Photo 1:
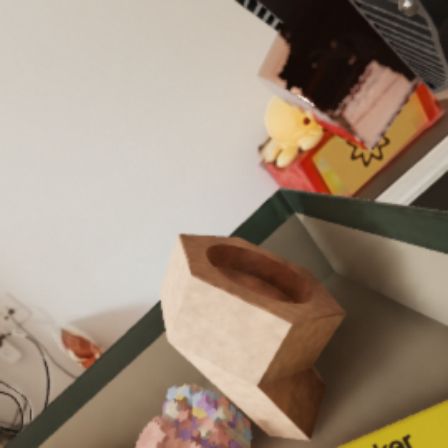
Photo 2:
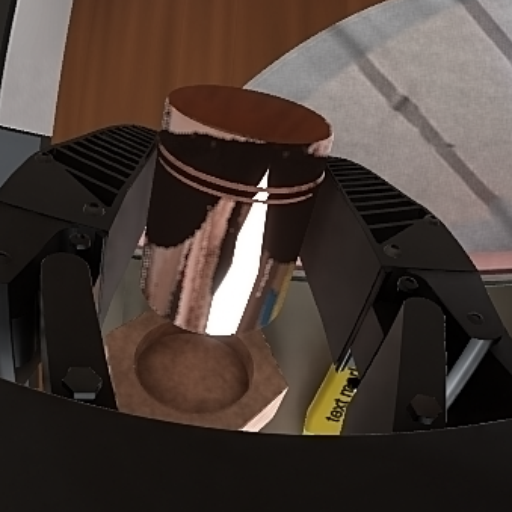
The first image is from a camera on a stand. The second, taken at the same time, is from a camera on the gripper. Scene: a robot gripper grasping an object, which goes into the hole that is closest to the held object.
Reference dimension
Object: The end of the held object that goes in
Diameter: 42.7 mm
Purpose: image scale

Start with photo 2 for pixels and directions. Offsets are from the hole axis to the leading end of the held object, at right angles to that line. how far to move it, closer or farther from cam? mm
farther, 7 mm
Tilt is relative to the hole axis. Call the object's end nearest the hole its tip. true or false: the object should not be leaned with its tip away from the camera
false
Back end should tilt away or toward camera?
toward
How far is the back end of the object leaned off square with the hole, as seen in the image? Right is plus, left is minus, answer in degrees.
2°
